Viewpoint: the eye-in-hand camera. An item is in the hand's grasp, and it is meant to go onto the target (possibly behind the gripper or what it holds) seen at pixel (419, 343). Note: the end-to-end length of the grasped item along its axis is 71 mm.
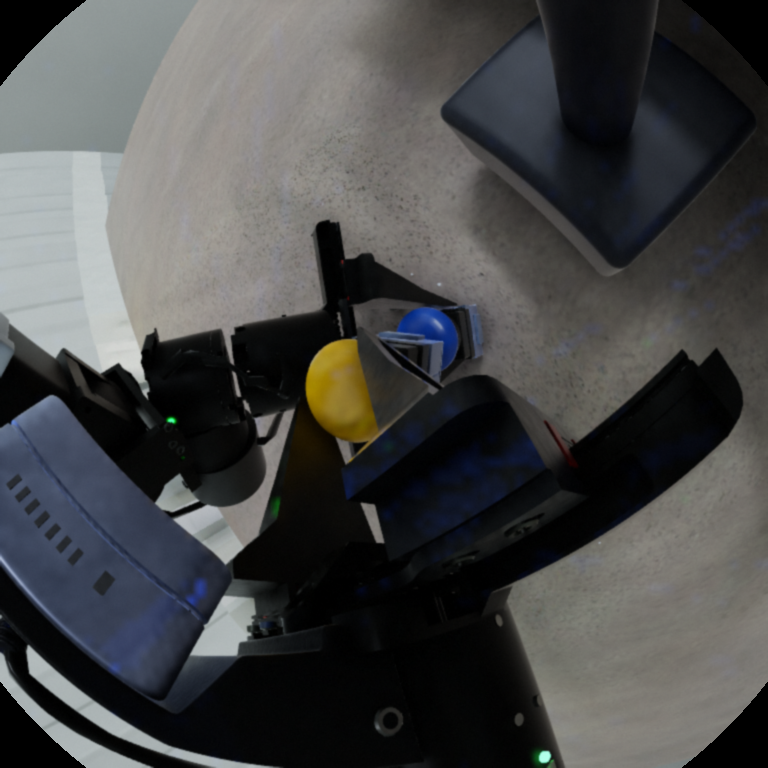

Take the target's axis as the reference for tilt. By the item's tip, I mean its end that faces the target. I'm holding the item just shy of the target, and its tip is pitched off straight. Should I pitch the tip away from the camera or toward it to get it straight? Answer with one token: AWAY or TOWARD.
TOWARD
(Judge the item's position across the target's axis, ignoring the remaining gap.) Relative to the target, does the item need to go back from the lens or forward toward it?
Forward toward the lens, 5.2 mm.
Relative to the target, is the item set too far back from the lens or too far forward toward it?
Too far back from the lens, 5.2 mm.
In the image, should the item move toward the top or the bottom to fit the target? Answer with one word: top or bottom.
top
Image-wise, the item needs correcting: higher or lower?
Higher
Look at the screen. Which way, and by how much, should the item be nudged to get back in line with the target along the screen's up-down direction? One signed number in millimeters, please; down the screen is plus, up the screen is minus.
-11.8 mm
